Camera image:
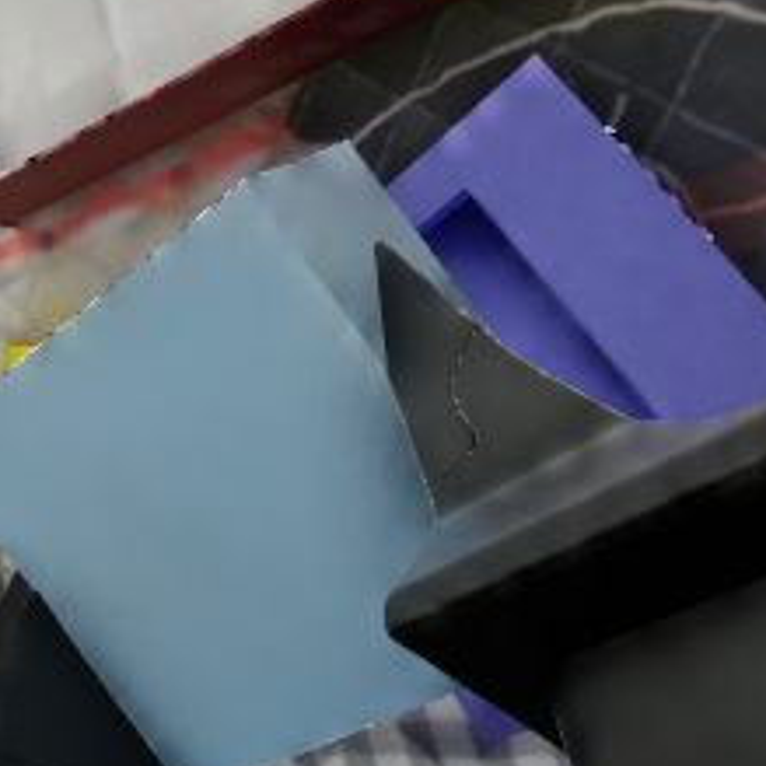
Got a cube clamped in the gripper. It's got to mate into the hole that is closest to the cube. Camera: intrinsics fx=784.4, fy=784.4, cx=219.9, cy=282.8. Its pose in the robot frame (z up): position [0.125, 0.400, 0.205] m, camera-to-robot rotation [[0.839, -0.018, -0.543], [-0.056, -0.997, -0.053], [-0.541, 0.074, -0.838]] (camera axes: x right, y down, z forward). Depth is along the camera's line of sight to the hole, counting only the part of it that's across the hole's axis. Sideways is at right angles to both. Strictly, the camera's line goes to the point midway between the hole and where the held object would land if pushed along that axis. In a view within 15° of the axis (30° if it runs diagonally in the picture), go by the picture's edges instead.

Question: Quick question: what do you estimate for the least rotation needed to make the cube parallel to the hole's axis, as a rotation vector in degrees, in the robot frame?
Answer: [-10, -13, 0]
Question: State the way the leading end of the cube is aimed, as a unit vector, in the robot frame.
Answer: [-0.22, 0.17, -0.96]
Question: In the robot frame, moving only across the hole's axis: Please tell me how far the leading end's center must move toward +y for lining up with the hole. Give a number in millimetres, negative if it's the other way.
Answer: -11.3
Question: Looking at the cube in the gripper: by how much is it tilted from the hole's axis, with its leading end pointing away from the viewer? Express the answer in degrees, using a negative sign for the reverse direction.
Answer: 7.1
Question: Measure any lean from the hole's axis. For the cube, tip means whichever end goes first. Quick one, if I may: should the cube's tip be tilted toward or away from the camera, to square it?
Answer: Toward
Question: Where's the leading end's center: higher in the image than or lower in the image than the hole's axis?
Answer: Higher
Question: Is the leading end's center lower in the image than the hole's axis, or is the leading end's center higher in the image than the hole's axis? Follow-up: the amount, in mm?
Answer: Higher, 14.8 mm
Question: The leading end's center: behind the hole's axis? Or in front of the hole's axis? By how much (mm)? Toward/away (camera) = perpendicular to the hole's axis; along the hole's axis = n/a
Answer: Behind, 4.5 mm
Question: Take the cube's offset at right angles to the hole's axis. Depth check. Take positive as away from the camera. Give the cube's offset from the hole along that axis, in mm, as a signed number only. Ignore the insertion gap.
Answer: +4.5
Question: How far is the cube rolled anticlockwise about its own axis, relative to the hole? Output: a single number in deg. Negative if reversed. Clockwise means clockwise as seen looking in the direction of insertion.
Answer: -5.3
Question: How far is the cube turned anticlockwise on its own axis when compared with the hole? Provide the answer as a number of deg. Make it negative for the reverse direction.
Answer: -5.3
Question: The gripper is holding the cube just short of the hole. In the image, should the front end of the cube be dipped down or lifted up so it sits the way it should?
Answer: down
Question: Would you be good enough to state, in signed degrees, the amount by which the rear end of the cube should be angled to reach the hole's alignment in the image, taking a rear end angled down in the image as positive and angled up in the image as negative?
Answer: -14.4°
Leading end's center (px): (318,364)
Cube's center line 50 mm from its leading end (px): (236,491)
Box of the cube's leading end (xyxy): [116, 138, 556, 557]
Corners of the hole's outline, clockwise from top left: (272,349), (465,186), (670,431), (425,571)
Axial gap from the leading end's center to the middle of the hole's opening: 42.7 mm
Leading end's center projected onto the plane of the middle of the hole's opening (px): (397,335)
